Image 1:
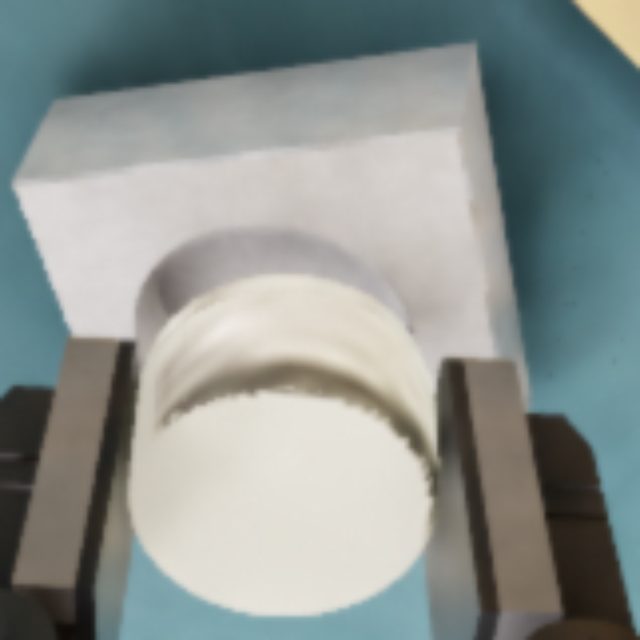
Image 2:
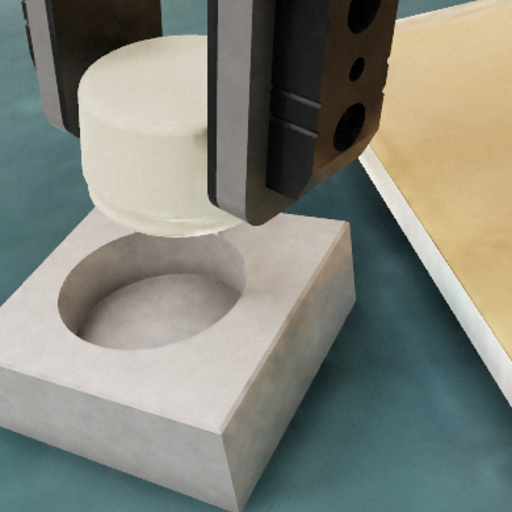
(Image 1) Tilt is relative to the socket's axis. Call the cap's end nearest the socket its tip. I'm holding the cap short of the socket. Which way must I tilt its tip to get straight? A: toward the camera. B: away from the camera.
A
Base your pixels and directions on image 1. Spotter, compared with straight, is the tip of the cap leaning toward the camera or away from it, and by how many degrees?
Away from the camera, 5°
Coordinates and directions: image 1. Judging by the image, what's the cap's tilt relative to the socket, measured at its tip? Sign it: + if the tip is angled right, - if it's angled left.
-8°
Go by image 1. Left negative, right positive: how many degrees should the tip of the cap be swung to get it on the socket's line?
8°
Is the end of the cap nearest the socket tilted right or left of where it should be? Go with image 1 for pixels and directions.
left
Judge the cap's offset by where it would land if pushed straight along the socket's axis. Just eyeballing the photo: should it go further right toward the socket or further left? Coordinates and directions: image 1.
It should go further left.
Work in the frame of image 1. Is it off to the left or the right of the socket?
right
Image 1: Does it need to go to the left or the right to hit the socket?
left
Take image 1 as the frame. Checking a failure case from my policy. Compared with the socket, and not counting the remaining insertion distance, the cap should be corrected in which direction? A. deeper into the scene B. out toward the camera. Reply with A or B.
A
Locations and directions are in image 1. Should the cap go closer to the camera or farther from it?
Farther
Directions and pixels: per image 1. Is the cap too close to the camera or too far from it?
Too close
